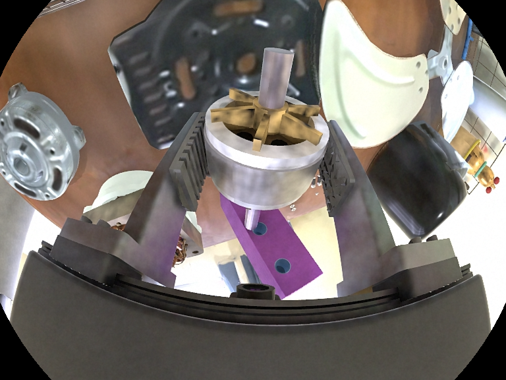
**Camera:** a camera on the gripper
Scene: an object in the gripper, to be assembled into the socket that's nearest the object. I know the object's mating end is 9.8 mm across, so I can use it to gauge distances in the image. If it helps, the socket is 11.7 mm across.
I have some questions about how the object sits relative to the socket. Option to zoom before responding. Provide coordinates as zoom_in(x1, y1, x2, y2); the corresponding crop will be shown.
zoom_in(190, 170, 290, 270)
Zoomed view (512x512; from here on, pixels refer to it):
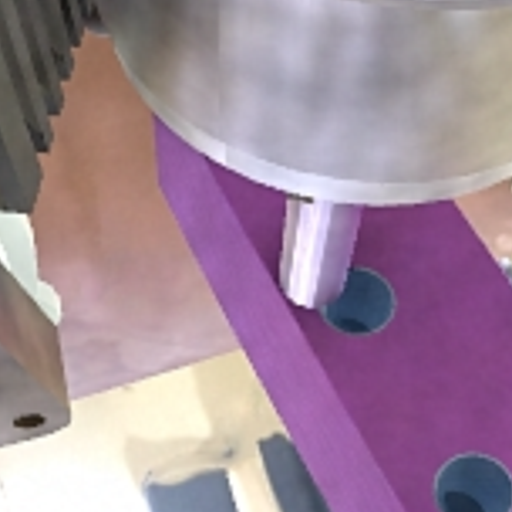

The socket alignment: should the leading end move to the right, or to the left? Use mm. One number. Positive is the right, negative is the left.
7.4

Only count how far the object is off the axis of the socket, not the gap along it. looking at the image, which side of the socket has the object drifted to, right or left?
left

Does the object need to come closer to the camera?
No.

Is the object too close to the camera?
Yes.

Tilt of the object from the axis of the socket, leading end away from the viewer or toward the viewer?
Away
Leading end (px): (312, 278)
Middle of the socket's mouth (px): (356, 300)
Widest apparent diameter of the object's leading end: 65 px
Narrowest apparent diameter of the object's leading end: 57 px
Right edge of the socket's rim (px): (392, 307)
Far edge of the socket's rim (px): (361, 269)
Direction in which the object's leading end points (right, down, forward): [-0.09, 0.60, 0.79]
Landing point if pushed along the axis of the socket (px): (308, 307)
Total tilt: 4°
